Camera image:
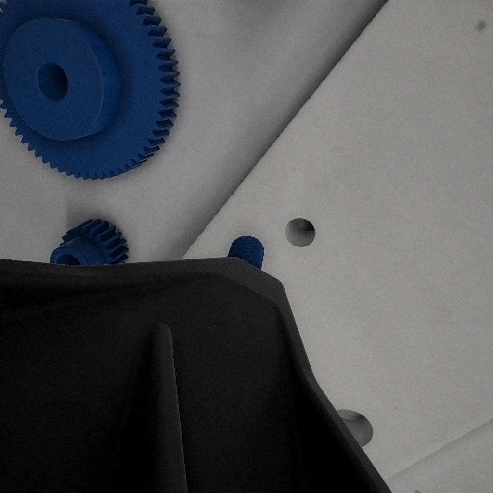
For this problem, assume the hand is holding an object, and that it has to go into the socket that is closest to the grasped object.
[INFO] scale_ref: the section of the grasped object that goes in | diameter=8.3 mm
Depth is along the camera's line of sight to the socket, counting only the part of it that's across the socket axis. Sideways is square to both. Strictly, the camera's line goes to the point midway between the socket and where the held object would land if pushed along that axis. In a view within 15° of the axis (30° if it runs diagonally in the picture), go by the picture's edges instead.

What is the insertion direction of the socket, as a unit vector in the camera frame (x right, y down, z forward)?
[0.28, -0.37, 0.89]
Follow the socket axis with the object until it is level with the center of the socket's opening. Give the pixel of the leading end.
(272, 216)
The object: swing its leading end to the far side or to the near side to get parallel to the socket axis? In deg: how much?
far side, 1°
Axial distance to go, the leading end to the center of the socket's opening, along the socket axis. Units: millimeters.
27 mm
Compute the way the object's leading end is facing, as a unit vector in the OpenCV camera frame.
[0.13, -0.47, 0.87]
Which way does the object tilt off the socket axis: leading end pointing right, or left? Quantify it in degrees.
left, 11°
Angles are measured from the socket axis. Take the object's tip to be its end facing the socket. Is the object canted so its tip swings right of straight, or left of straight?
Left
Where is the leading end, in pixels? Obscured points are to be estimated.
(247, 250)
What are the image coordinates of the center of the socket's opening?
(299, 232)
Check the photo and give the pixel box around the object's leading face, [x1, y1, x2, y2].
[230, 234, 264, 264]
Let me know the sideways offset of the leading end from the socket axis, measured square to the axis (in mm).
9 mm
